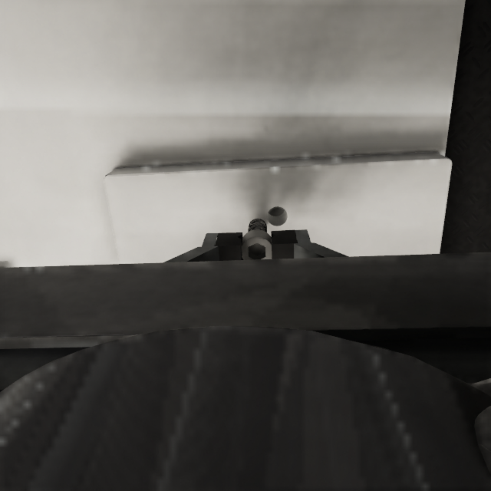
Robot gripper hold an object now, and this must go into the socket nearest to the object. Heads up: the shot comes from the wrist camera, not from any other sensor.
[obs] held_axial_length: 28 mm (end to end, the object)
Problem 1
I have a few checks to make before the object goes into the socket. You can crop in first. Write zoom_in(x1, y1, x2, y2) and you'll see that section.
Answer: zoom_in(220, 160, 320, 260)
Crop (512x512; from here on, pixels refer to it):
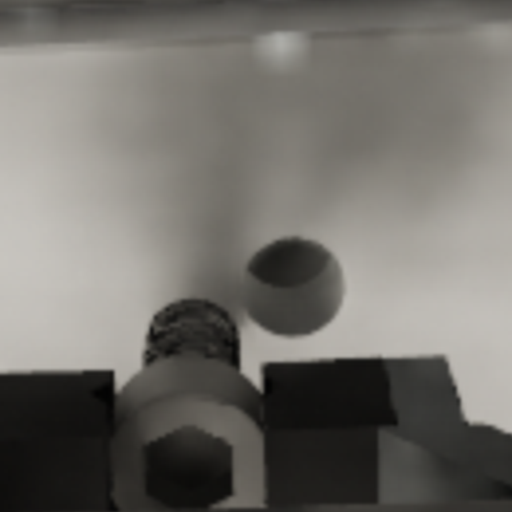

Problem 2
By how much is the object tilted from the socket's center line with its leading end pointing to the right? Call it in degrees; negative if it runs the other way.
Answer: 1.0

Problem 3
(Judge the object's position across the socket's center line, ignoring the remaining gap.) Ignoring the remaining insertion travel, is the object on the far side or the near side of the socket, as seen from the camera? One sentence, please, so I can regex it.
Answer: It is on the far side.

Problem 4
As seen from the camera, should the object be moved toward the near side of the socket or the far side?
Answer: near
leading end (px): (192, 341)
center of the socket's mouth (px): (293, 287)
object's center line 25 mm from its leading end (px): (189, 453)
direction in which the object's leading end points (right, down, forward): [0.04, -0.39, 0.92]
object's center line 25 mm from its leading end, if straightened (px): (194, 451)
